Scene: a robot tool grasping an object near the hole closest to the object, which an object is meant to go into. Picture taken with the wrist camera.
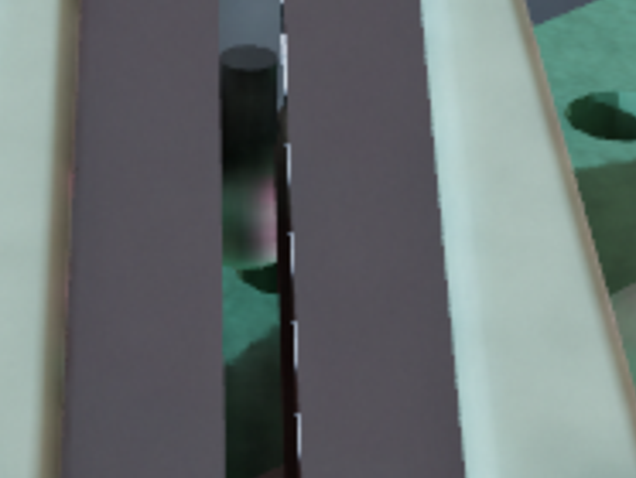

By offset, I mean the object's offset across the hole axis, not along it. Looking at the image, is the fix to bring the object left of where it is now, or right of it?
The fix is to bring it right.
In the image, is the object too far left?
Yes
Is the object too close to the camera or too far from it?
Too close
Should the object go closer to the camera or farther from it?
Farther
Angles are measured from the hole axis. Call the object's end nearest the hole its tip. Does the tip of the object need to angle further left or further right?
Further right
